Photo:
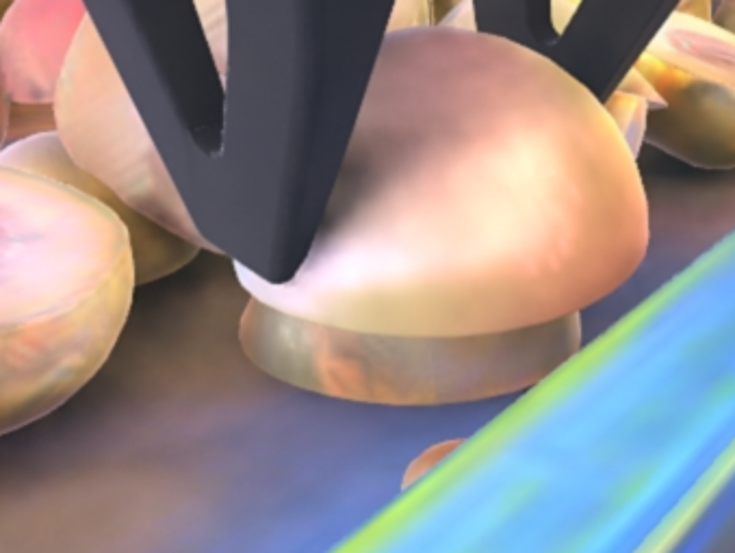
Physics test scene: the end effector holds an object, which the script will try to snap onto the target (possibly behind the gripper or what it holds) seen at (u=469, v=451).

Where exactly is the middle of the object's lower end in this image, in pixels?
(443, 239)

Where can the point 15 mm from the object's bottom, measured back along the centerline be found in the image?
(434, 126)

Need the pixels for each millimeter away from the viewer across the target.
3.7

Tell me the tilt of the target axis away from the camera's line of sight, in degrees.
52°

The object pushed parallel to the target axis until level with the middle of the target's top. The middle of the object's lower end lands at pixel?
(460, 449)

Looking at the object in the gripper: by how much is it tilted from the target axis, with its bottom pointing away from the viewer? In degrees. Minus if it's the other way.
-1

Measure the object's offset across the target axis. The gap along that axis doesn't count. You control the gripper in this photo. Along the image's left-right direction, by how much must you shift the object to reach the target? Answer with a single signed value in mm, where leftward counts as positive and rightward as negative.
-1.3 mm

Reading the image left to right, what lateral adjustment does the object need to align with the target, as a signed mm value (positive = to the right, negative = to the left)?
+1.3 mm

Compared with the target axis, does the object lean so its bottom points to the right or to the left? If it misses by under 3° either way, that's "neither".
neither
